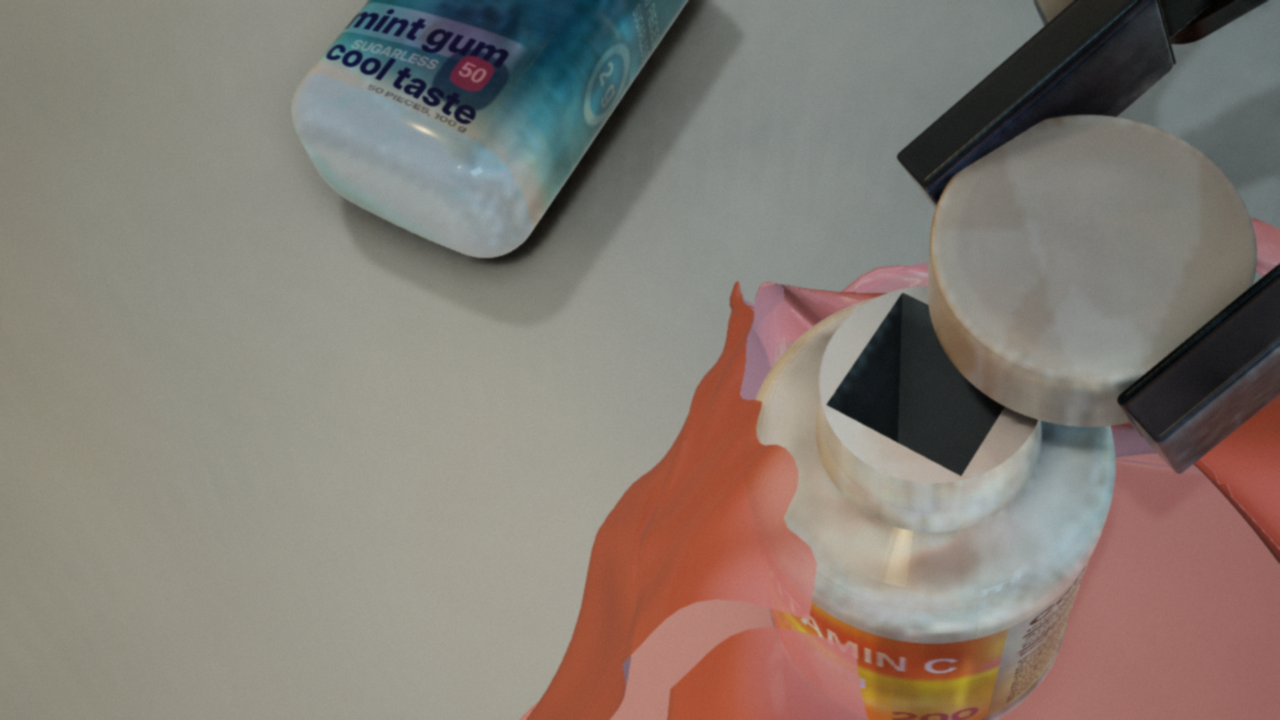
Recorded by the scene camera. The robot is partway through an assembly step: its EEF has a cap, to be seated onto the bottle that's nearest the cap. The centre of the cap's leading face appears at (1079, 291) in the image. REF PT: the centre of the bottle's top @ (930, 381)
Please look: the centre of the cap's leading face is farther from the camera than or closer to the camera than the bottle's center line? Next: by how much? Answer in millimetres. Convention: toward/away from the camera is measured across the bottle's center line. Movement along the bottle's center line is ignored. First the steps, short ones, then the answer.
Leading end at (1079, 291), bottle at (930, 381)
Gap along the axis ≈ 12.2 mm
Pushed straight on, it lands at (1068, 337)
Its miss has a component of 63.4 px farther from the camera
Scale that way ≈ 6.32 px/mm
Offset = 63.4 / 6.32 = 10.0 mm
Answer: Farther, 10.0 mm
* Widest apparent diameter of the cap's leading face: 309 px
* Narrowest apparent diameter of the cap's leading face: 256 px
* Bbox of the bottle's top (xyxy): [819, 286, 1044, 483]
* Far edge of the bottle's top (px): (947, 286)
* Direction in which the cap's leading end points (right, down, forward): [0.15, 0.46, 0.87]
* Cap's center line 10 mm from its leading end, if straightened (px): (1088, 251)
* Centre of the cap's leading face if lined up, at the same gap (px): (933, 338)
